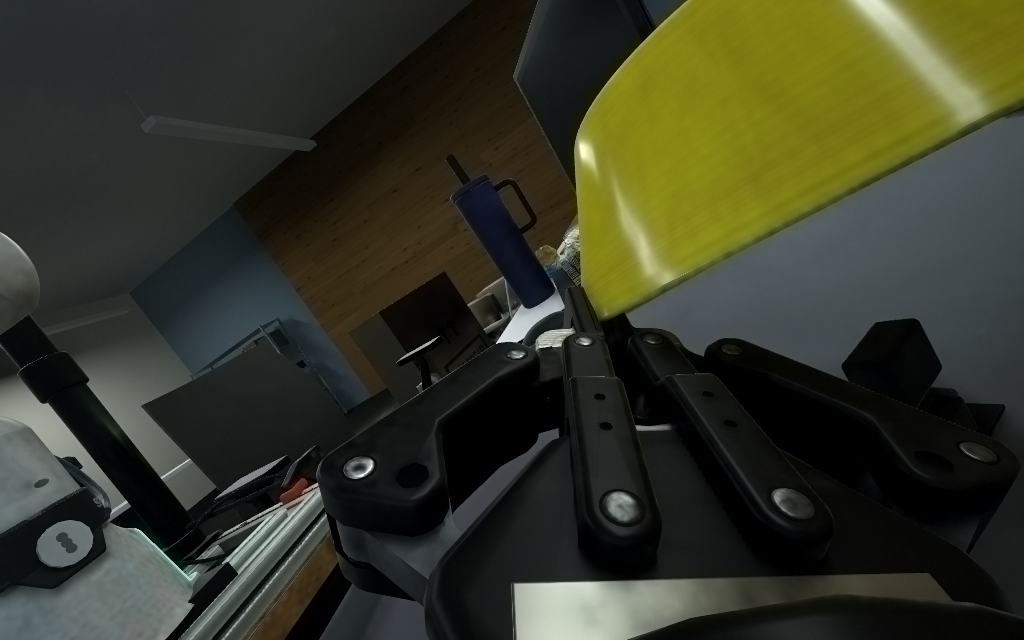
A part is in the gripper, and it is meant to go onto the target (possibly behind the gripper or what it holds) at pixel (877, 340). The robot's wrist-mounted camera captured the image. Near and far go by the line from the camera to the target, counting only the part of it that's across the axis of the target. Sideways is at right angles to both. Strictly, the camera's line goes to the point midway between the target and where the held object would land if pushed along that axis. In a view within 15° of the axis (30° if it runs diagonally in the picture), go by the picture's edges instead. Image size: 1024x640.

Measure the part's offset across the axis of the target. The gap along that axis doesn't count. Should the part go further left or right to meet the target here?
left
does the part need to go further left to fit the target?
yes
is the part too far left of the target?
no
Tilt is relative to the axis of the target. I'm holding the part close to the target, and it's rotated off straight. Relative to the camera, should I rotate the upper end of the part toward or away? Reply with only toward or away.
toward
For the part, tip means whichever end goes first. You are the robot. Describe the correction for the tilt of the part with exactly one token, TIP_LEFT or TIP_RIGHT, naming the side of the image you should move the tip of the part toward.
TIP_LEFT
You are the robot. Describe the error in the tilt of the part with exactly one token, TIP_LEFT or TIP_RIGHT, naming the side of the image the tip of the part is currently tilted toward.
TIP_RIGHT
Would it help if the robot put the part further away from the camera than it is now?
No
